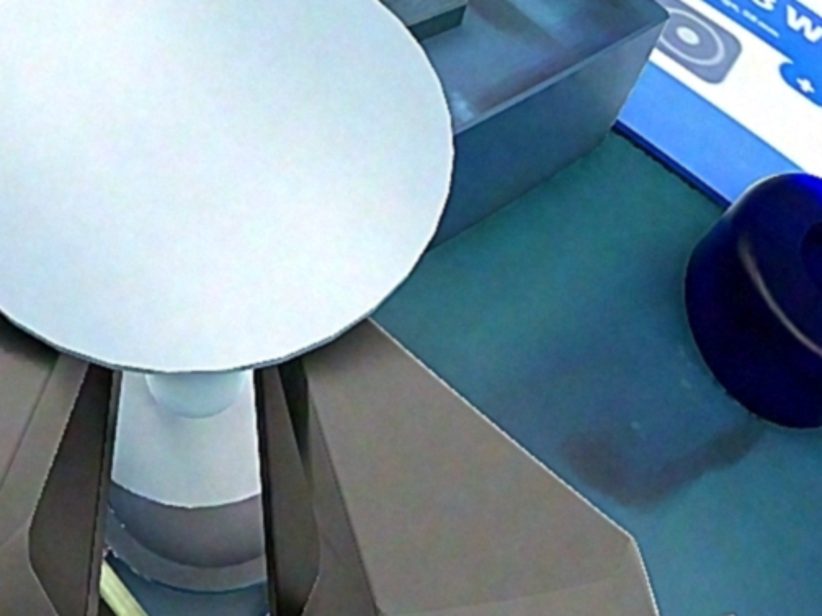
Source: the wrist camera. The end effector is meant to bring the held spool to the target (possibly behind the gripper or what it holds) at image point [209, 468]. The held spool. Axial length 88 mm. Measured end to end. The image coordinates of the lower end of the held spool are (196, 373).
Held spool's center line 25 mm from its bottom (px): (195, 331)
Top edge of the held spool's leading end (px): (198, 253)
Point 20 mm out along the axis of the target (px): (210, 450)
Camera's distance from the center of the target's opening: 23.5 cm
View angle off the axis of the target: 15°
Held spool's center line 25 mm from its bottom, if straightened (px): (196, 321)
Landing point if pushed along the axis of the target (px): (194, 472)
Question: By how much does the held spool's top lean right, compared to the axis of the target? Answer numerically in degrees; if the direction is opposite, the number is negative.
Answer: 0
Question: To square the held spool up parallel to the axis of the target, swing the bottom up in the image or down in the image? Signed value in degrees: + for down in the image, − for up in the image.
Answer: 5
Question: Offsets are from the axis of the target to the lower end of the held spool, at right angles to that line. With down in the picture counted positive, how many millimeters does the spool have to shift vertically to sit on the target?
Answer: -2 mm
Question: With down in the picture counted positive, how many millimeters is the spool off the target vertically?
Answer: 2 mm
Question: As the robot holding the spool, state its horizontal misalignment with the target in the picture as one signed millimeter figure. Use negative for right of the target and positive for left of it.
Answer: +4 mm
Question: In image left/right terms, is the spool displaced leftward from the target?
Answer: Yes
